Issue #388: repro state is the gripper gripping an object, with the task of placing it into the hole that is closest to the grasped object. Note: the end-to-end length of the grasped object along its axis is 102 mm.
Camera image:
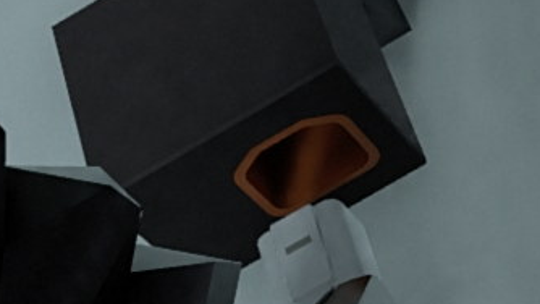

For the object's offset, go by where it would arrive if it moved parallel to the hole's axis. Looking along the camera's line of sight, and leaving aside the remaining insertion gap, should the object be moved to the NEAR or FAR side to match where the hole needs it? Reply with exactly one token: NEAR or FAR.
NEAR
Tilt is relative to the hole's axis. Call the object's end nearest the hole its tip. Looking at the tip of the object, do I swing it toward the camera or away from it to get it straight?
Toward
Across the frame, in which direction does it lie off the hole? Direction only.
left
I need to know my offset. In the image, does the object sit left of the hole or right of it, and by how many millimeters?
Left of it, 2 mm
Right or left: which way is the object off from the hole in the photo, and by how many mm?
Left, 2 mm
